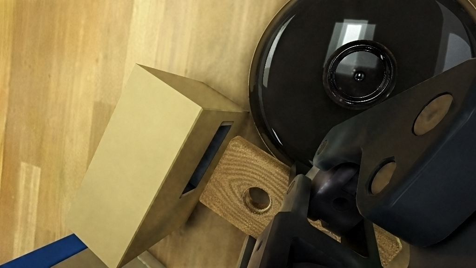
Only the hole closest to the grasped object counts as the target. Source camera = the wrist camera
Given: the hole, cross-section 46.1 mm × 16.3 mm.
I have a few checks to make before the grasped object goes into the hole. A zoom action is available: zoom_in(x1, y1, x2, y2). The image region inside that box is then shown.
zoom_in(110, 30, 310, 230)
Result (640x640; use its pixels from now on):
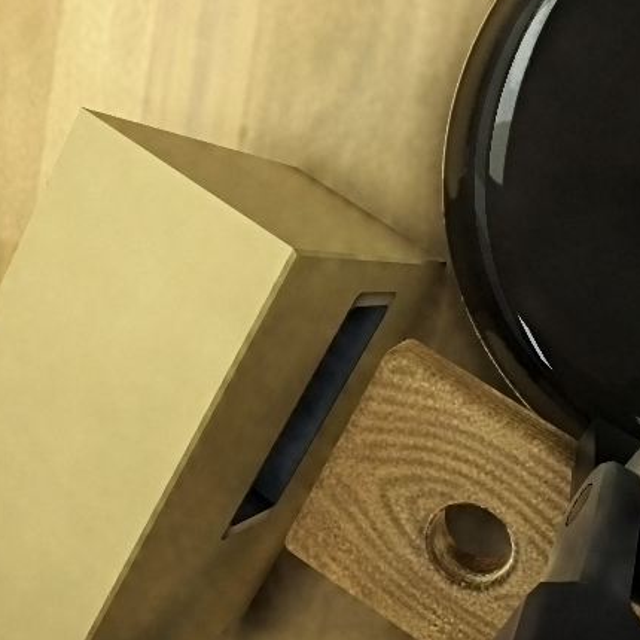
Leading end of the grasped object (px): (343,441)
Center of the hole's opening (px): (310,414)
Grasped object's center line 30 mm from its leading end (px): (500,544)
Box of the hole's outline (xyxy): [228, 304, 389, 528]
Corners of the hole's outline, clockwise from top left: (353,306), (389,304), (273,506), (228,528)
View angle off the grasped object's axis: 81°
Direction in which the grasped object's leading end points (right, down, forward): [-0.84, -0.52, 0.17]
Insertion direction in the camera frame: [-0.80, -0.54, 0.26]
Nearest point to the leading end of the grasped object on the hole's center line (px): (357,449)
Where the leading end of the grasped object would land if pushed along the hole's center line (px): (292,404)

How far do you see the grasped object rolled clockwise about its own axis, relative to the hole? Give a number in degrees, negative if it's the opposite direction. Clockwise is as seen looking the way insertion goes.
-6

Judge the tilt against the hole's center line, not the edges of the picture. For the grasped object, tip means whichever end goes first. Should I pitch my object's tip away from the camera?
Yes.

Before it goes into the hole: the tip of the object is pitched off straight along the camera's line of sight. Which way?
Toward the lens

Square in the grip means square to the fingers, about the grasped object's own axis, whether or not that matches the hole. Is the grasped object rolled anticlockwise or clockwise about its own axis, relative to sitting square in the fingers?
Anticlockwise

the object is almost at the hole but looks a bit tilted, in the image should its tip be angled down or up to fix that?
its tip should be angled up.

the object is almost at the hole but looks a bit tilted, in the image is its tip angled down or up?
its tip is angled down.

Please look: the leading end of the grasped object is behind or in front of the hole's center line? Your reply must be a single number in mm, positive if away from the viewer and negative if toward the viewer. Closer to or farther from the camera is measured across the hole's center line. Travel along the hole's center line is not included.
-11.2

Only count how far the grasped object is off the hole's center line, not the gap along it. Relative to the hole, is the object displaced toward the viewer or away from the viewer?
Toward the viewer
